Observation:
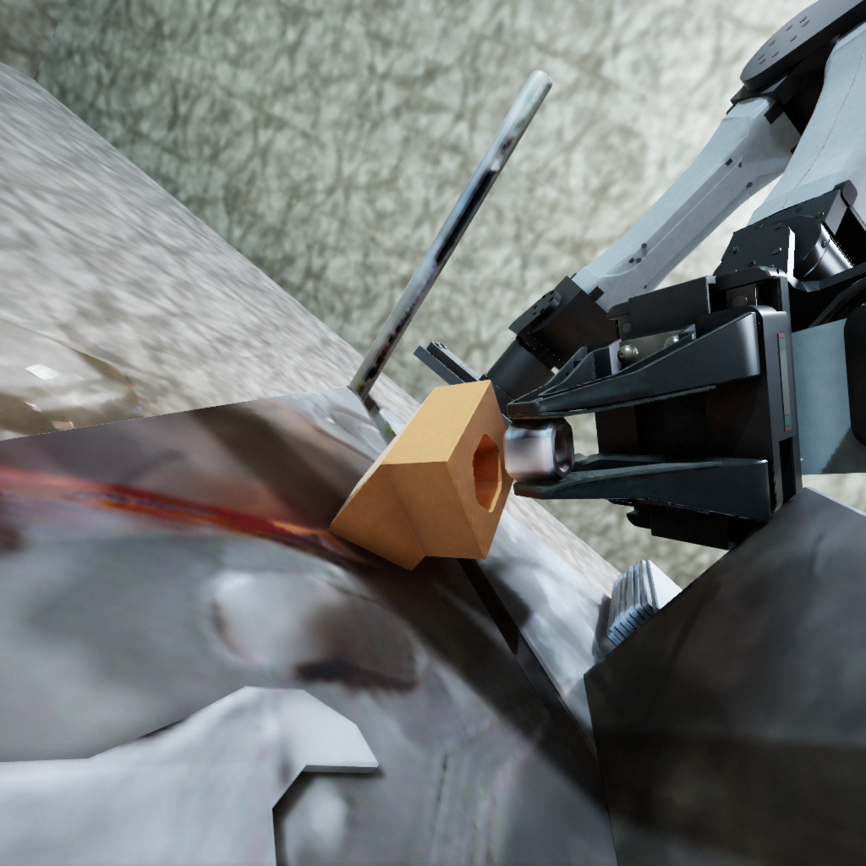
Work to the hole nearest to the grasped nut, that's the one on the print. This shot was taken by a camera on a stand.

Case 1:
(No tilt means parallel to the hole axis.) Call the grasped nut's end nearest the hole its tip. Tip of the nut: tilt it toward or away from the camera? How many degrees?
Toward, 7°
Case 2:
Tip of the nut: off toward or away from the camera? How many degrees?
Away, 7°
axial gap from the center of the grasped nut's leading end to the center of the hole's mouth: 7.3 mm
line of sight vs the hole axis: 68°
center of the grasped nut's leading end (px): (517, 449)
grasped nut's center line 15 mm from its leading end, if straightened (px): (563, 447)
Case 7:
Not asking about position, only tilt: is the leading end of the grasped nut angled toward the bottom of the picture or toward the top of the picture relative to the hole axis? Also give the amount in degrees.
up, 1°
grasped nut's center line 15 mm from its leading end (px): (561, 447)
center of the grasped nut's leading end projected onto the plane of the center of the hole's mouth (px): (496, 451)
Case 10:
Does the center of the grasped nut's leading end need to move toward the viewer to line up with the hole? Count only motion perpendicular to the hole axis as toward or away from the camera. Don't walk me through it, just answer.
yes
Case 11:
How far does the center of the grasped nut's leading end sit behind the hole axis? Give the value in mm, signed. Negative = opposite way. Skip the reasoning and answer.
+8.0
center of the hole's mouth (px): (488, 472)
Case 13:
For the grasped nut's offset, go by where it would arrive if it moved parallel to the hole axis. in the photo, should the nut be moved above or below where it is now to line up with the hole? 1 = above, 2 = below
2
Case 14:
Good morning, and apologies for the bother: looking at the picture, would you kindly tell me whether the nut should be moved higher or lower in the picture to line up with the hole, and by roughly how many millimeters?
Lower, by 6.9 mm
